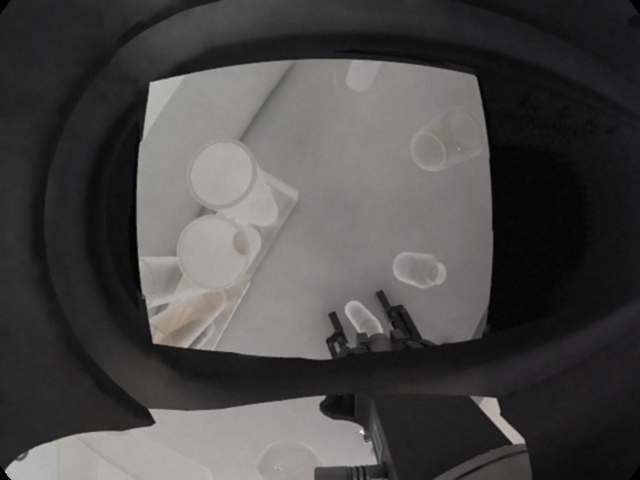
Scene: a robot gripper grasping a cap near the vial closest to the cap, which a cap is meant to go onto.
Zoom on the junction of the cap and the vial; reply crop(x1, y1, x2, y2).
crop(320, 280, 420, 380)
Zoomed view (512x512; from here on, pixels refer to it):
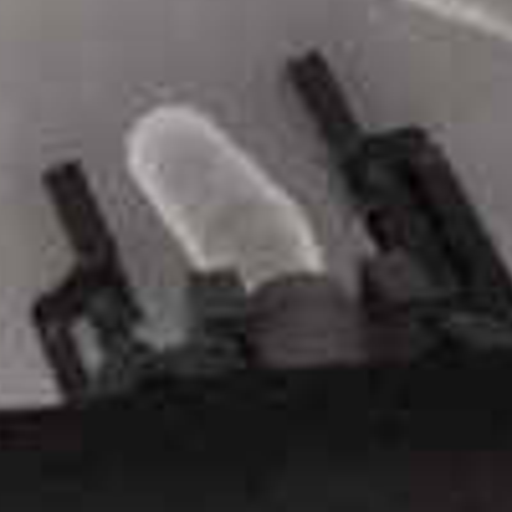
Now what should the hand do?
Swing the cap's rear end 5 deg right and 3 deg toward the top of the picture, pivoting on its leading end. Shift the cap 1.9 mm right and 3.5 mm toward the top of the picture. Then slide it straight on.
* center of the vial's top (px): (277, 273)
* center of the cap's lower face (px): (294, 328)
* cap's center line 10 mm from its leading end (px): (307, 356)
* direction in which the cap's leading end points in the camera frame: [0.00, -0.06, 1.00]
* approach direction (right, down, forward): [-0.10, -0.01, 1.00]
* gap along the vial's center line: 15.7 mm
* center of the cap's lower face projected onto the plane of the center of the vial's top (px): (265, 293)
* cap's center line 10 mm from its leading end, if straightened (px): (314, 352)
